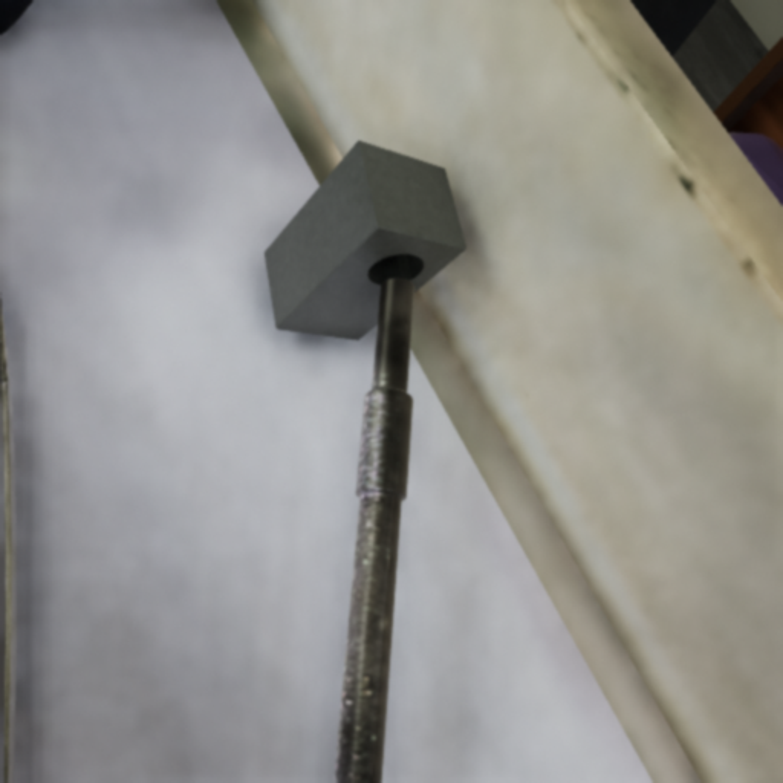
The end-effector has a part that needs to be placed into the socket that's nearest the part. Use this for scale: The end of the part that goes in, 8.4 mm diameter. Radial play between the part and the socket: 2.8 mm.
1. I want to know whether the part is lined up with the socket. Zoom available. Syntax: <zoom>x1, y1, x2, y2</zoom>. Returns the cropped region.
<zoom>310, 220, 510, 420</zoom>
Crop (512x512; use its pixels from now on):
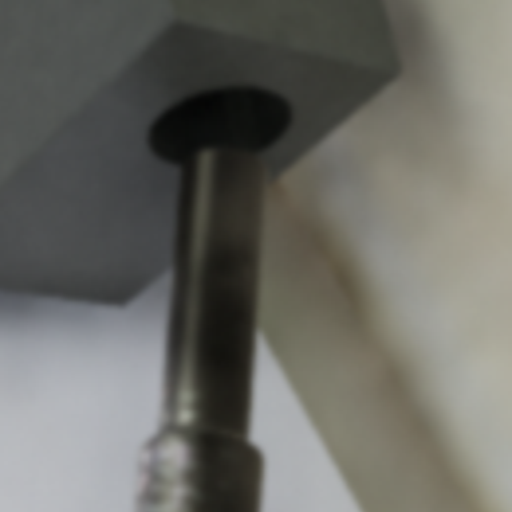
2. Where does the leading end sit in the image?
(225, 169)
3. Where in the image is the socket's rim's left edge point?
(148, 145)
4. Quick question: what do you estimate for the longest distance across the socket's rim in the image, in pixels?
147 px
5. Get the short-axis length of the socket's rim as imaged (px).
74 px
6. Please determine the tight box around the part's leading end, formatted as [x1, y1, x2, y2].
[181, 146, 268, 191]
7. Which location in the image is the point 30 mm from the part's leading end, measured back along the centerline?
(201, 454)
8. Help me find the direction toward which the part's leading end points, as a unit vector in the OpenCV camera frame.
[0.07, -0.92, 0.39]
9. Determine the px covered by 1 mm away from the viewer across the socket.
5.3
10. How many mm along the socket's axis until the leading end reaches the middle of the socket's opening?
3 mm
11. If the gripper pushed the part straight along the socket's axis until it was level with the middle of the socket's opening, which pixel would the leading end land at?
(219, 143)
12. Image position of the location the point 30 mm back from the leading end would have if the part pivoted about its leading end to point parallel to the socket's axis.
(290, 451)
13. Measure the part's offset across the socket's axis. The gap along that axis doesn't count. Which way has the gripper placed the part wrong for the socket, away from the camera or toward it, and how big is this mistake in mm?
Away from the camera, 3 mm.
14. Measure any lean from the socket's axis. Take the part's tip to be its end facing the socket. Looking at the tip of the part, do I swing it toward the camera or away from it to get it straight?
Toward
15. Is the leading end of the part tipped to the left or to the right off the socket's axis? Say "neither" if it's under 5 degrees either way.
Right
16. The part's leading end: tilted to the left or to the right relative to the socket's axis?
Right
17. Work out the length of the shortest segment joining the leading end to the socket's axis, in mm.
3 mm
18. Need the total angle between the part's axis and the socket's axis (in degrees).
15 degrees
